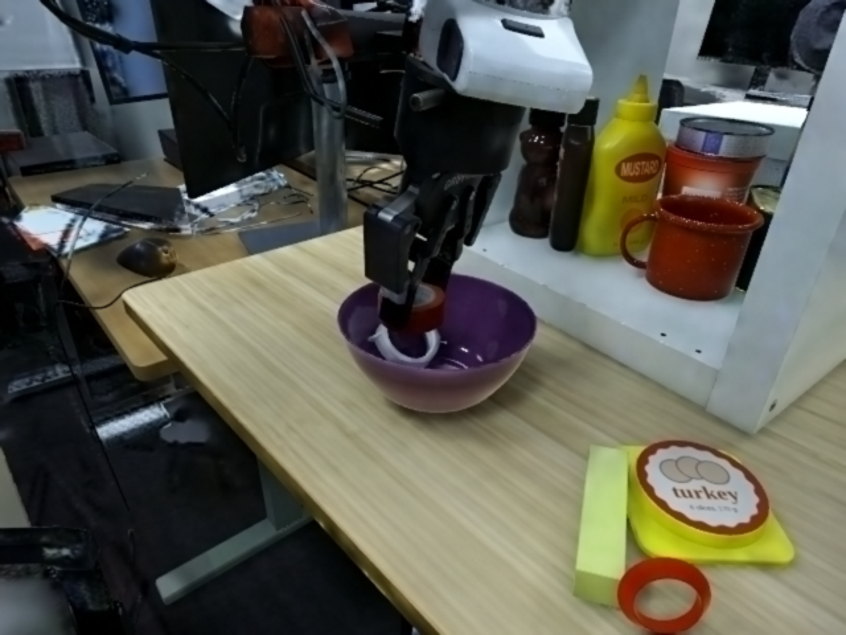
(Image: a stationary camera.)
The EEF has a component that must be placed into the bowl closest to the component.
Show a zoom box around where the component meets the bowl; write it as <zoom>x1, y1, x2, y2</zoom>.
<zoom>160, 140, 600, 580</zoom>
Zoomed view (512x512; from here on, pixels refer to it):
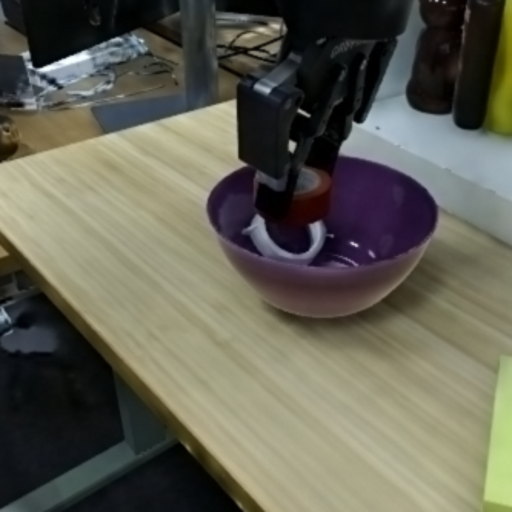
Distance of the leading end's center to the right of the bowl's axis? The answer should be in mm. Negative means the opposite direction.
-19.4
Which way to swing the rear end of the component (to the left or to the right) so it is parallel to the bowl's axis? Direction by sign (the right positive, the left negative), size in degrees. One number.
+1
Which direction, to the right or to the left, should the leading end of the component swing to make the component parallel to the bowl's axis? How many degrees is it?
left, 1°
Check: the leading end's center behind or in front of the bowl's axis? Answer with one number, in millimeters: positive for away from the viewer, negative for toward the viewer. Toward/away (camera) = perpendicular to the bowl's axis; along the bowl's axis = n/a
-9.8
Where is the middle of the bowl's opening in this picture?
(322, 202)
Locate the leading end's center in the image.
(293, 206)
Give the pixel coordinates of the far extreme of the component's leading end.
(294, 187)
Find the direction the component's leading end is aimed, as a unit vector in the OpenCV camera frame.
[-0.01, 0.87, 0.50]
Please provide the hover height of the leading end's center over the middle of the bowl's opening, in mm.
1.7 mm
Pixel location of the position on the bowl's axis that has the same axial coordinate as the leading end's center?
(322, 200)
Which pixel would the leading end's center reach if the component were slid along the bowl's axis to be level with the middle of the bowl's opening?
(293, 208)
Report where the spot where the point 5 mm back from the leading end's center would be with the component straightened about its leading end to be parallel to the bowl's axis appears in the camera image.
(293, 199)
